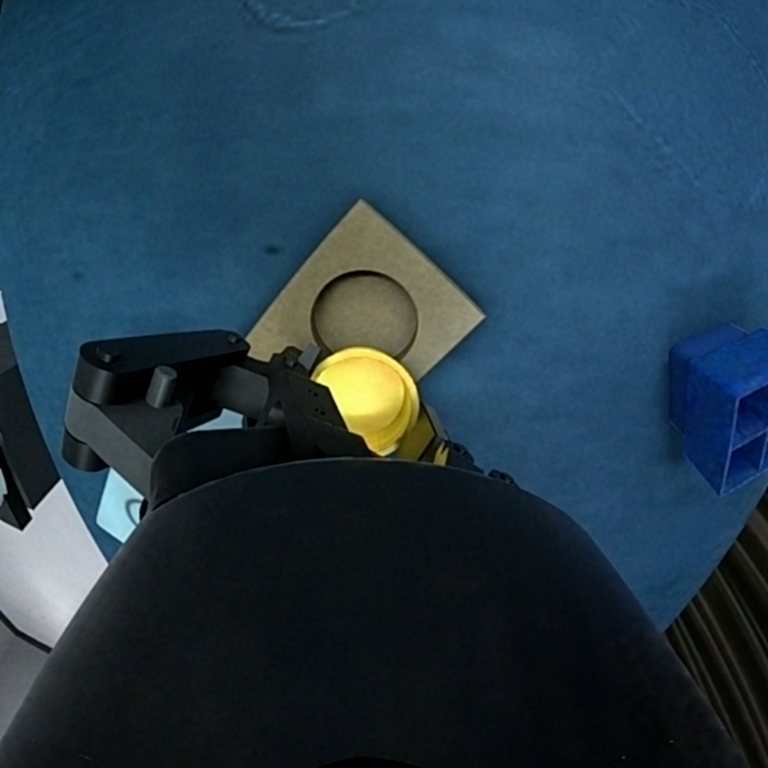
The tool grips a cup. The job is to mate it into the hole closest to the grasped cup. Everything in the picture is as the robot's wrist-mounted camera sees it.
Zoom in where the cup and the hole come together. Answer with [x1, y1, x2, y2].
[220, 230, 520, 530]
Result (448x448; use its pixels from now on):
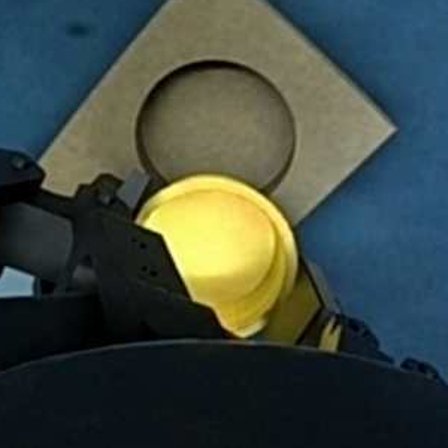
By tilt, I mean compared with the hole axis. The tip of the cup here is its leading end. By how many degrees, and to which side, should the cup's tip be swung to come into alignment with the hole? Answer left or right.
2 degrees, right
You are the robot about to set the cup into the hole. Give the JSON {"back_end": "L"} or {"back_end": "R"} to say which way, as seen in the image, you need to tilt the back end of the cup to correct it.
{"back_end": "L"}
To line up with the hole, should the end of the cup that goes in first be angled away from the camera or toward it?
toward
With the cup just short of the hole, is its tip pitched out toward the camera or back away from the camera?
Back away from the camera
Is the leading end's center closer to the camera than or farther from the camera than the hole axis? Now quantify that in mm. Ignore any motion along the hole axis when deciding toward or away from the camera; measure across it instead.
28.8 mm farther
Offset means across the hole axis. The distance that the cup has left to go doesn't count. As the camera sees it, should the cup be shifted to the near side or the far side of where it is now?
the near side
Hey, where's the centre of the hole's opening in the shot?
(214, 139)
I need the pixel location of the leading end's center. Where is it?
(209, 243)
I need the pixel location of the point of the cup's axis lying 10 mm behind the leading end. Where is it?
(208, 255)
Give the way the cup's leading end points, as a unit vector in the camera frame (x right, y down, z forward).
[-0.04, -0.30, 0.95]
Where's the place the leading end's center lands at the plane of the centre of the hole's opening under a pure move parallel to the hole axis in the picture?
(211, 231)
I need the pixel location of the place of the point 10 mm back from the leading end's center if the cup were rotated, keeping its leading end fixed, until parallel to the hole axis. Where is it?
(206, 259)
